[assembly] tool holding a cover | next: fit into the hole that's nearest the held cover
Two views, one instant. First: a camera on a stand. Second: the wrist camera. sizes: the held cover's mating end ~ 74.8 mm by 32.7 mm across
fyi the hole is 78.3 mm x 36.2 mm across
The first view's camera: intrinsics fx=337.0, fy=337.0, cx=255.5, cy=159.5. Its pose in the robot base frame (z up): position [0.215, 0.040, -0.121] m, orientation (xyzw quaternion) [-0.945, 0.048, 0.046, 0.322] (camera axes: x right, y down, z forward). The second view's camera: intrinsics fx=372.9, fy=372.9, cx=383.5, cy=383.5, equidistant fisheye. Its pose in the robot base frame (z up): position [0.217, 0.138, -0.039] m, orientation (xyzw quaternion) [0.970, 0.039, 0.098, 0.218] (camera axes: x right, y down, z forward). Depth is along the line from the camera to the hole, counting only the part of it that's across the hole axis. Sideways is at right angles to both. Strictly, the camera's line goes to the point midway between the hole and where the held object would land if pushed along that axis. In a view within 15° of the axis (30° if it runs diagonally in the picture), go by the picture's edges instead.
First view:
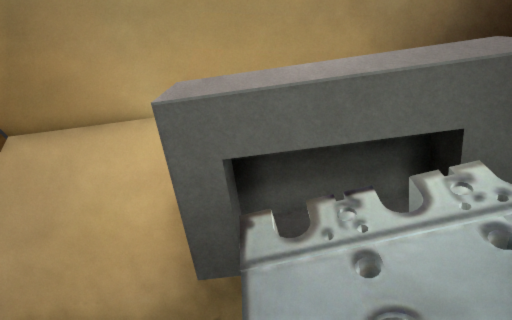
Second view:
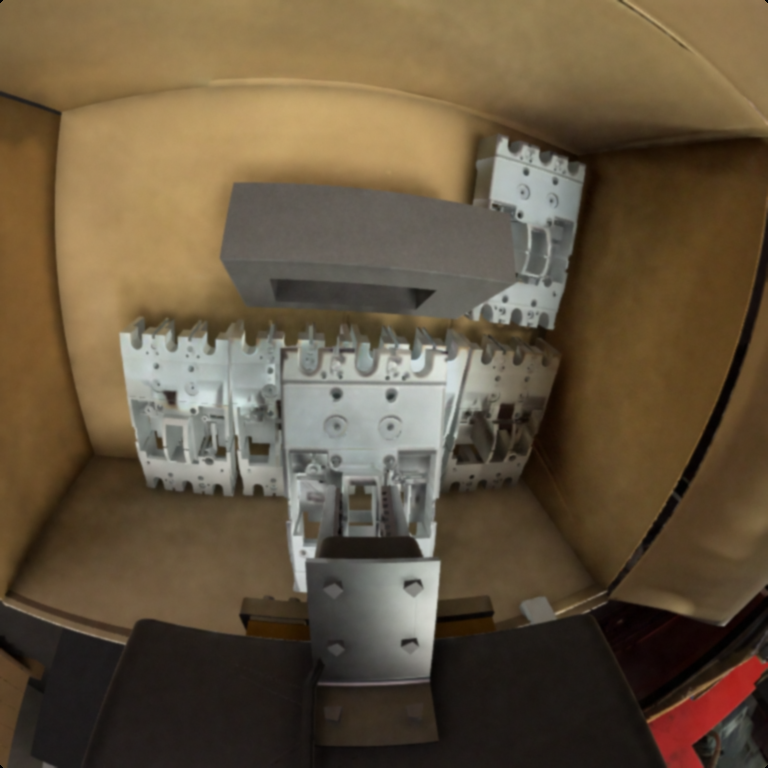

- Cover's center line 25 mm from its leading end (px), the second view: (362, 399)
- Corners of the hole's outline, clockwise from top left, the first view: (222, 159), (464, 128), (454, 224), (239, 248)
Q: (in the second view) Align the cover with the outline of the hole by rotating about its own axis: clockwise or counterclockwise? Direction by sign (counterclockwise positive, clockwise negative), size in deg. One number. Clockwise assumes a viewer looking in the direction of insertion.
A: -7
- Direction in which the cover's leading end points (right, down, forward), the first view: [-0.05, -0.56, 0.83]
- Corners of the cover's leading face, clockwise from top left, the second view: (280, 347), (292, 345), (433, 348), (448, 351)
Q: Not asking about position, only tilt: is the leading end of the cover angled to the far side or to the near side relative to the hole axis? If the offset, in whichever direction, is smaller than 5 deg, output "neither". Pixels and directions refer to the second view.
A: Near side
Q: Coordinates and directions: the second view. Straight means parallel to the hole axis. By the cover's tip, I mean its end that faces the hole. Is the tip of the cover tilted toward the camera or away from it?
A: toward
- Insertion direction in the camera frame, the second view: [0.02, -1.00, 0.08]
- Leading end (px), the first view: (392, 227)
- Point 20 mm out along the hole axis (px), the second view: (349, 333)
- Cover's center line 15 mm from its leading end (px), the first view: (417, 275)
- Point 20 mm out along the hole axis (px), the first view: (358, 226)
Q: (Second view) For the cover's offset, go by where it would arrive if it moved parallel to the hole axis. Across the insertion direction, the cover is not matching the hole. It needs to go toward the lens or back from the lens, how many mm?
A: Back from the lens, 2.8 mm.
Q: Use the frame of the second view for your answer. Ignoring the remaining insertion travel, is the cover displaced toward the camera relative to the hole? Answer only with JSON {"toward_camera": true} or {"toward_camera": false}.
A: {"toward_camera": true}
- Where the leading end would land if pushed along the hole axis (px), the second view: (365, 293)
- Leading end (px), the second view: (363, 347)
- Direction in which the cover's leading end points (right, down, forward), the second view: [0.03, -0.99, -0.13]
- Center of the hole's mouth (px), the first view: (342, 193)
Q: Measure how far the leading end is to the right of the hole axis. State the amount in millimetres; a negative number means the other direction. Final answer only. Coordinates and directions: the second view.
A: 7.2
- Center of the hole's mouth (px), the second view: (350, 294)
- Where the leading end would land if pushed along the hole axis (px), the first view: (362, 181)
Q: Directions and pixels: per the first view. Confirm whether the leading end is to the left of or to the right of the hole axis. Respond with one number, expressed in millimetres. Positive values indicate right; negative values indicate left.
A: 7.7
